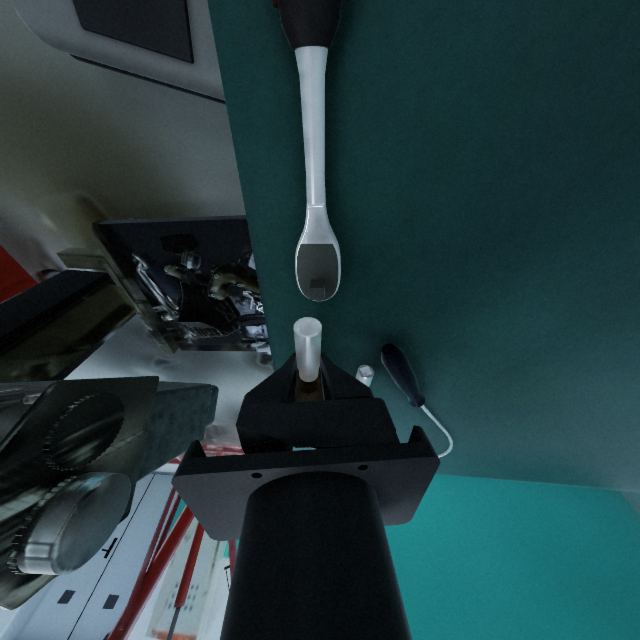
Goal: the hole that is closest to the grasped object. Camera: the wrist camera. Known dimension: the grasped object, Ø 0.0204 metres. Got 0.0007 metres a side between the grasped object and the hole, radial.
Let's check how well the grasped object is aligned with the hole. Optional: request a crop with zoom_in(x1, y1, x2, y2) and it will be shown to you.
zoom_in(250, 330, 350, 430)
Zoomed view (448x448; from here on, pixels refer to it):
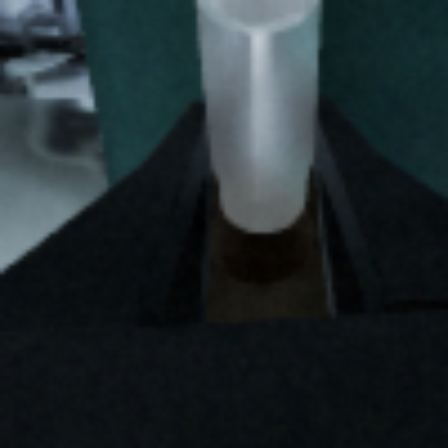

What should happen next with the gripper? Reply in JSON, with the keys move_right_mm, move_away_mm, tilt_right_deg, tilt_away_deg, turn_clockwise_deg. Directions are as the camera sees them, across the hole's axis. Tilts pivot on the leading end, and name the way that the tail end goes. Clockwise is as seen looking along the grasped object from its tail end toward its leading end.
{"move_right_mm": -0.4, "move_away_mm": -8.3, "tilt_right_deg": 0, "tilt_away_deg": 2, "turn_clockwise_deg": 0}

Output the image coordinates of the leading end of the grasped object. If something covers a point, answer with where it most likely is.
[263, 196]

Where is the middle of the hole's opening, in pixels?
[262, 234]

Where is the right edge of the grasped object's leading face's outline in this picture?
[306, 195]

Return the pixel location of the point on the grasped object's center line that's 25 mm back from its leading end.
[261, 127]

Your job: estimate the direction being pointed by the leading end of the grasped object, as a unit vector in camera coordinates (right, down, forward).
[-0.03, 0.71, 0.70]

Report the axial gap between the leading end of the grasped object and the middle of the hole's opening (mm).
1.0

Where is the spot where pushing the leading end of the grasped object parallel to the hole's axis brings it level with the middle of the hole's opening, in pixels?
[263, 199]

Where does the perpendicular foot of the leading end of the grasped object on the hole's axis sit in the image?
[262, 232]
